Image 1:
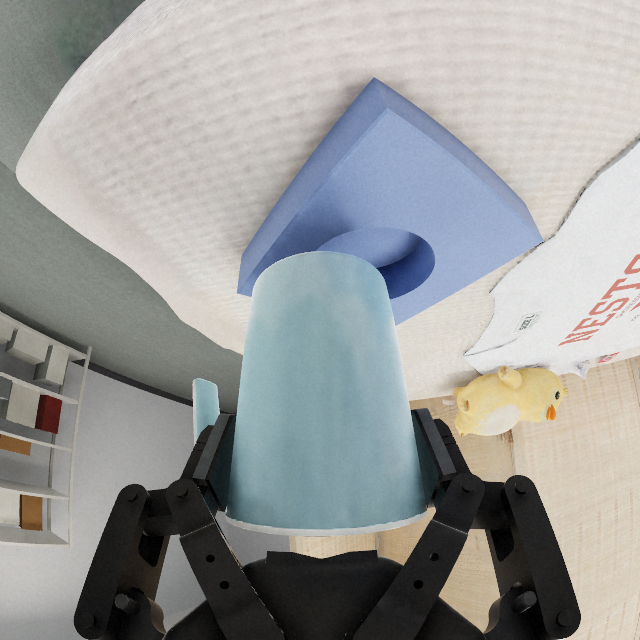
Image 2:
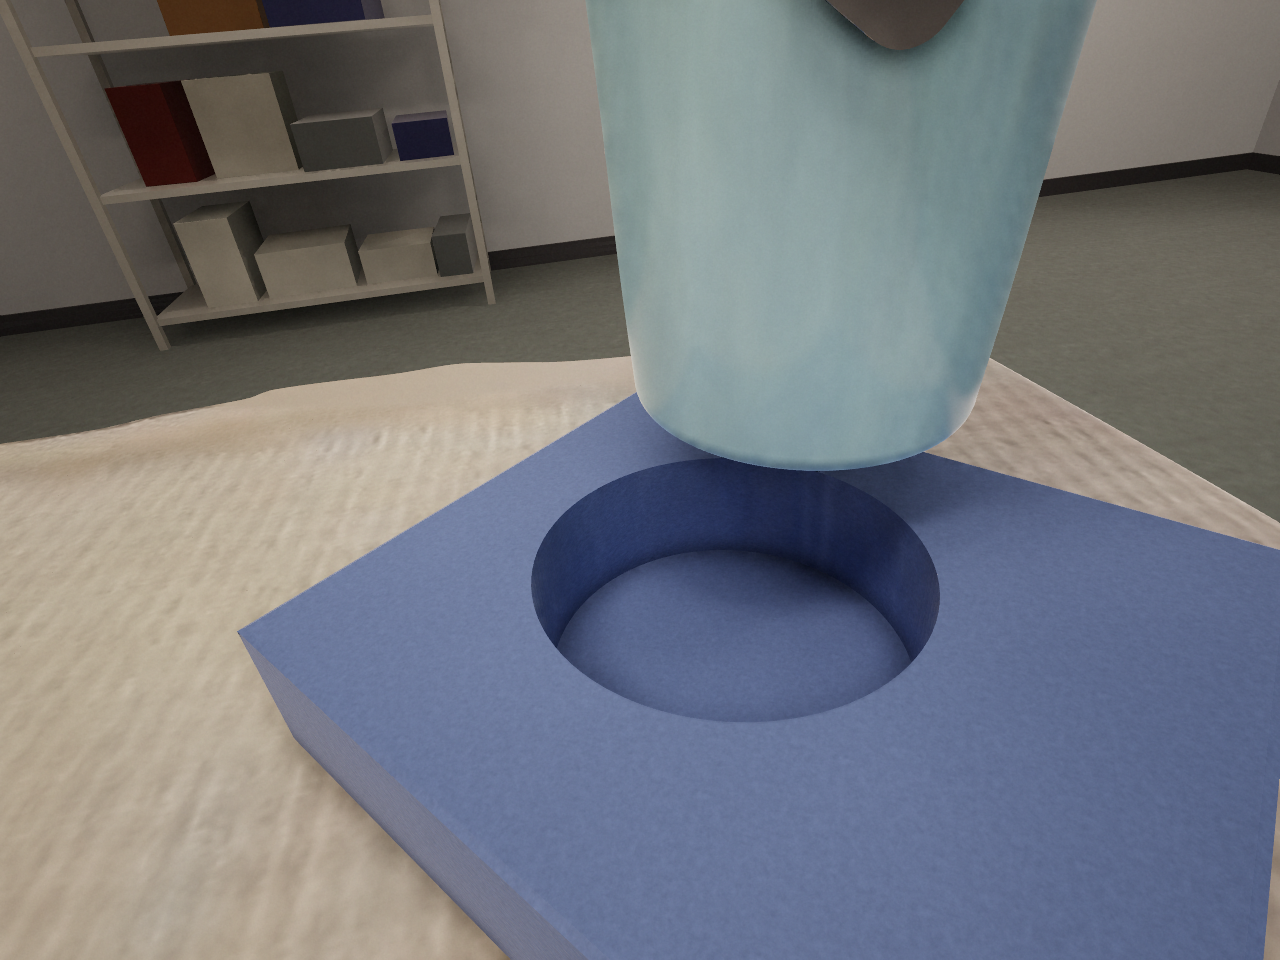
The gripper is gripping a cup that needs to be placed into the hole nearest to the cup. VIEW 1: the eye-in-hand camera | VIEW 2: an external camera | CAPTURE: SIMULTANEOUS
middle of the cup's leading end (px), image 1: (319, 289)
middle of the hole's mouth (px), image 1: (371, 271)
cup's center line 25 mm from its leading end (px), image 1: (320, 335)
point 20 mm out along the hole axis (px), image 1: (374, 302)
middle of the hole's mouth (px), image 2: (726, 559)
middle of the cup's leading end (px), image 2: (795, 394)
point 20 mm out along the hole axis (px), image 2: (726, 470)
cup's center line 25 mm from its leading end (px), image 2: (804, 273)
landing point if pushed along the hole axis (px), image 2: (791, 475)
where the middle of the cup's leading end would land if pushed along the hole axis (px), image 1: (318, 257)

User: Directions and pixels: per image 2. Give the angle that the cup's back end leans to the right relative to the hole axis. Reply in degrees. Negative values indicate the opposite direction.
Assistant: 1

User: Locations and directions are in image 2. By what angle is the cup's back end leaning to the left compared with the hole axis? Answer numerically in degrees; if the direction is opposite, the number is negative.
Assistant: -1

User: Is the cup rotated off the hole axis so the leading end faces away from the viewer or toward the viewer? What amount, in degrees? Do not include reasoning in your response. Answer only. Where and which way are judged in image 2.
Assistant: 0°

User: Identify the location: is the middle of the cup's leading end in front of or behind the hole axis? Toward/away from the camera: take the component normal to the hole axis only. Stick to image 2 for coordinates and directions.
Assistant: behind

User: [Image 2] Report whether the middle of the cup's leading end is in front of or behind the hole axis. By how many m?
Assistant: 0.0301 m behind
